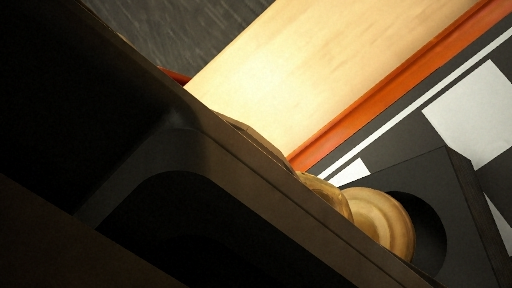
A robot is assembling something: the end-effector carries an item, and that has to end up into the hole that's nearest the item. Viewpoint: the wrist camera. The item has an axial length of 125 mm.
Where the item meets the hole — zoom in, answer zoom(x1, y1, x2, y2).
zoom(230, 48, 470, 288)
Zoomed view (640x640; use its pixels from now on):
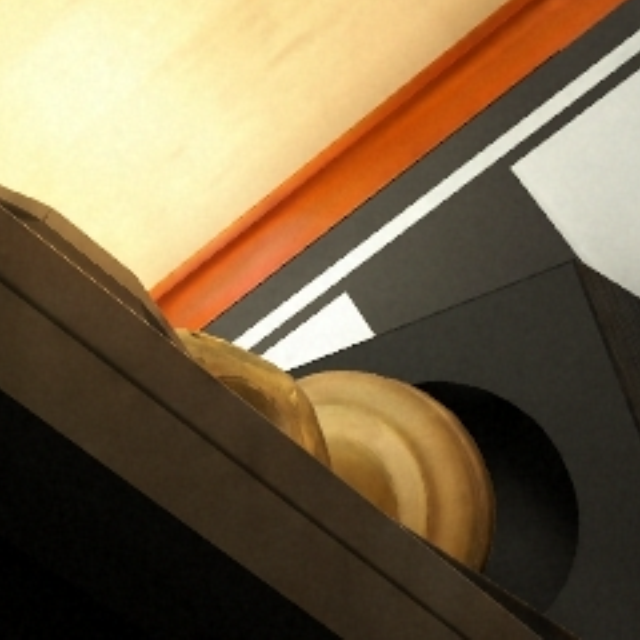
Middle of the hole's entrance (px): (441, 515)
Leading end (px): (361, 512)
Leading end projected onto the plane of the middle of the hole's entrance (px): (441, 514)
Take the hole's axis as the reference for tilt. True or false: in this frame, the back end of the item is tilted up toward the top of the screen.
True
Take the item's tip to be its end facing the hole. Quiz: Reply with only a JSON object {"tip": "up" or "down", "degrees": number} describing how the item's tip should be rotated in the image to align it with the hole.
{"tip": "up", "degrees": 3.2}
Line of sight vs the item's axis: 21.3°
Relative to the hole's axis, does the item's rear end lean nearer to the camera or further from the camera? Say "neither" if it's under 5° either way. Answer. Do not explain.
neither
